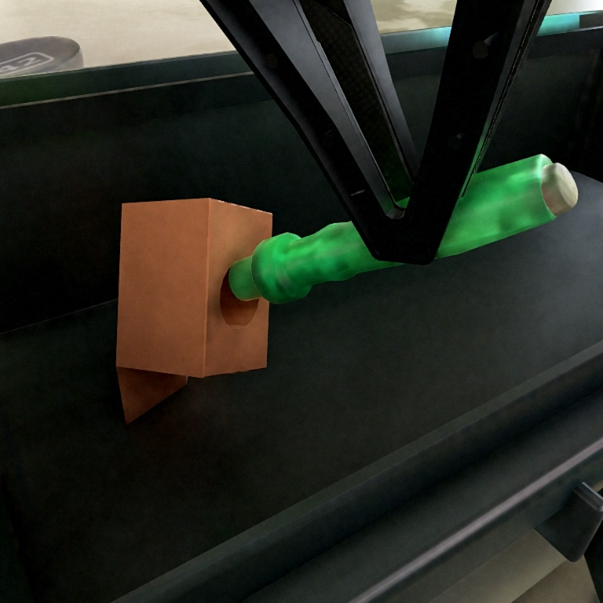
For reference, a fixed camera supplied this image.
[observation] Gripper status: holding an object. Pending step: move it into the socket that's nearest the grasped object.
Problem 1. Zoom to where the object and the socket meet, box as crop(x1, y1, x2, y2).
crop(210, 170, 490, 450)
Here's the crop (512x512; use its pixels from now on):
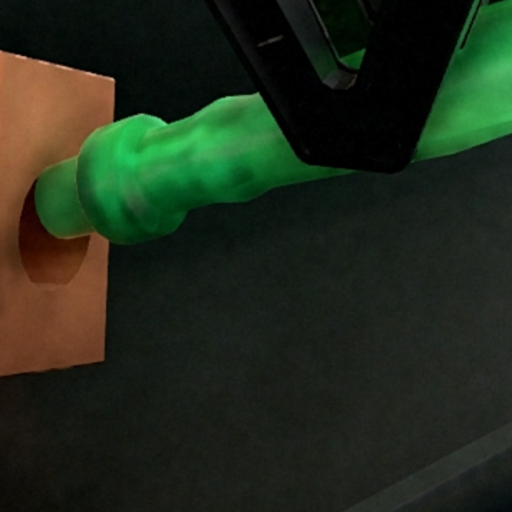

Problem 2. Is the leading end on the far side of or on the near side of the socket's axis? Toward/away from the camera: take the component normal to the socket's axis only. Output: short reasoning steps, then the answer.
Leading end at [58, 202], socket at [56, 227]
Gap along the axis ≈ 1.5 mm
Pushed straight in, it lands at [50, 202]
Its miss has a component of 7.1 px to the near side
Scale that way ≈ 3.79 px/mm
Offset = 7.1 / 3.79 = 1.9 mm
Answer: Near side

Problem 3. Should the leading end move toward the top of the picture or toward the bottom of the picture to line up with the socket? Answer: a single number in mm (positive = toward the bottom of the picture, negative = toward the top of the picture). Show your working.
Leading end at [58, 202], socket at [56, 227]
Gap along the axis ≈ 1.5 mm
Pushed straight in, it lands at [50, 202]
Its miss has a component of 25.1 px toward the top of the picture
Scale that way ≈ 6.28 px/mm
Offset = 25.1 / 6.28 = 4.0 mm
Answer: 4.0

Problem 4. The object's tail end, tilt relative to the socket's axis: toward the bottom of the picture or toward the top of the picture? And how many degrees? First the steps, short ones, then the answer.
Leading end at [58, 202]
50 mm back along its center line: [325, 116]
If it were straight, that would be at [356, 211]
The difference has a component of 90.9 px toward the top of the picture
At about 7.58 px/mm, that's 90.9 / 7.58 = 12.0 mm
Its tail end leans asin(12.0 / 50) = 14° that way, so its leading end points toward the bottom of the picture
Answer: Up, 14°

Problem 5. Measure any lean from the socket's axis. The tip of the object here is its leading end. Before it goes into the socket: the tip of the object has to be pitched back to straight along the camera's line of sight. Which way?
Toward the lens

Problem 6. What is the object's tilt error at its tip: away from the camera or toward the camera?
The tip is off by 8° away from the camera.
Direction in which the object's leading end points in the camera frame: [-0.76, 0.20, 0.62]
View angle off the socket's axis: 53°
